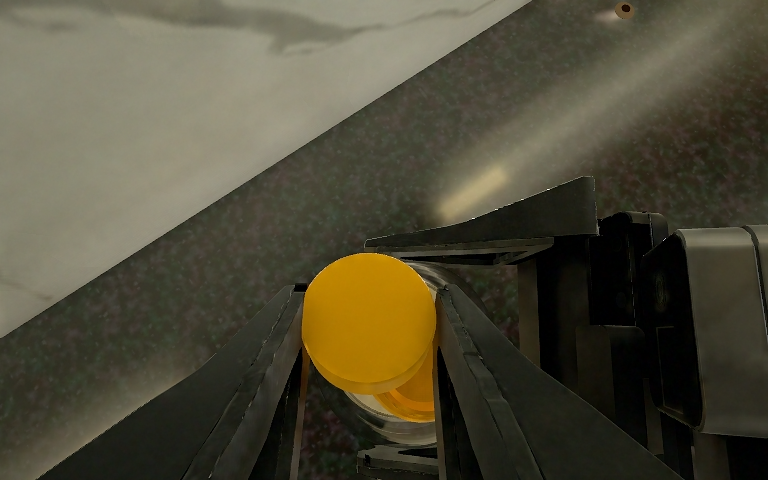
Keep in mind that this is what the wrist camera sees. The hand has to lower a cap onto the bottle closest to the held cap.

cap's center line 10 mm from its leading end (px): x=368, y=316
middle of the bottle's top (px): x=425, y=363
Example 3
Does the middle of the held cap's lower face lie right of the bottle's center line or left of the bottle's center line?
left
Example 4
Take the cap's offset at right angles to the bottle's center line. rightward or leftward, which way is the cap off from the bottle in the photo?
leftward
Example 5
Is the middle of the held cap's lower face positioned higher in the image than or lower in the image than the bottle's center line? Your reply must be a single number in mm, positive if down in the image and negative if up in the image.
-7.9
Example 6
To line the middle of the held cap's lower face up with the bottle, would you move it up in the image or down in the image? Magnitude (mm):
7.9 mm down
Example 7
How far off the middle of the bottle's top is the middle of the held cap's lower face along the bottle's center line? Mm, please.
Unclear when looking along the axis: probably 0 to 12 mm. A look from the side would settle it.
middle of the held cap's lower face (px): x=368, y=329
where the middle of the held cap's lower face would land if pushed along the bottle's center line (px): x=369, y=329
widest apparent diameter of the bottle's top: 108 px
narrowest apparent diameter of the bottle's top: 102 px
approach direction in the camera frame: [-0.02, 0.21, 0.98]
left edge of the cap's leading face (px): x=305, y=329
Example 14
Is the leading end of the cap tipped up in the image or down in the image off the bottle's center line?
down
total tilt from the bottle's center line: 15°
